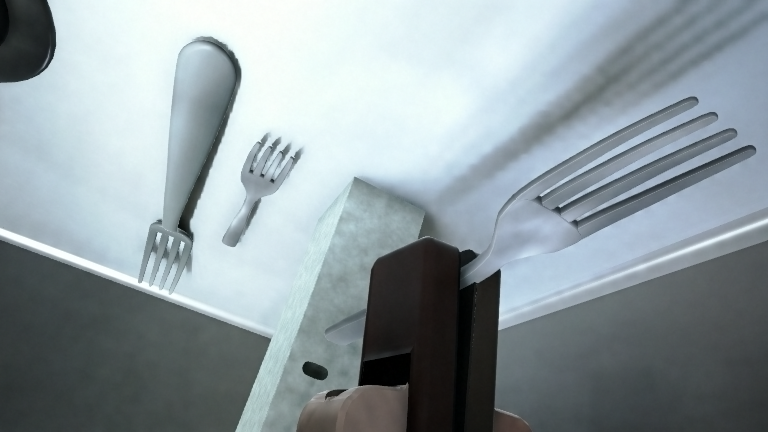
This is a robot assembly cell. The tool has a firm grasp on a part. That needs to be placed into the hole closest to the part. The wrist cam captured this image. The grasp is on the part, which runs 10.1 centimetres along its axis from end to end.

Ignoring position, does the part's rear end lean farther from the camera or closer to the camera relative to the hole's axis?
farther
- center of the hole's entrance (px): (315, 371)
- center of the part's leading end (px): (333, 338)
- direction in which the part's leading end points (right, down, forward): [-0.53, 0.40, 0.74]
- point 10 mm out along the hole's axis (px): (326, 366)
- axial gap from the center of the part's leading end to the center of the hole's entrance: 22.4 mm
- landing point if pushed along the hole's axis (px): (307, 352)
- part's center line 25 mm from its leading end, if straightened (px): (371, 317)
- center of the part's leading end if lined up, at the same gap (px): (342, 359)
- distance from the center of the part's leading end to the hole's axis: 5.6 mm
